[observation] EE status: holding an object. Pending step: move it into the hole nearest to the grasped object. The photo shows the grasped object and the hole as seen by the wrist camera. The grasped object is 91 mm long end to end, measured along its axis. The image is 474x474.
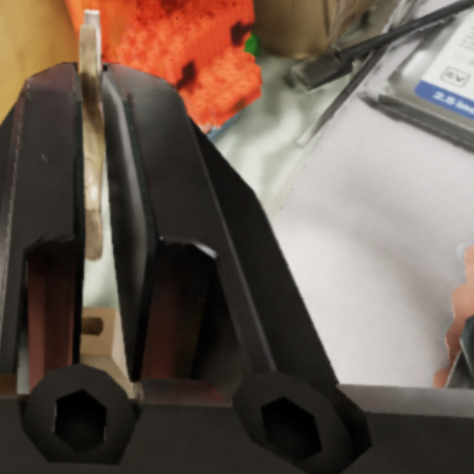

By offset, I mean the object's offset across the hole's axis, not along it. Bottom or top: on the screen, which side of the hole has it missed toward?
top

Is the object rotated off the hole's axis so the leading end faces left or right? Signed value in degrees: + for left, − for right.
15

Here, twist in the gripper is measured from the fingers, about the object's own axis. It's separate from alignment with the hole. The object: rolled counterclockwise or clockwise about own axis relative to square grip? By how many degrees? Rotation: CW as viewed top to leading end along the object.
11° clockwise
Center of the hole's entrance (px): (91, 325)
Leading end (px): (92, 258)
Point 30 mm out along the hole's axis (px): (62, 283)
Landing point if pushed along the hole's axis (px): (116, 300)
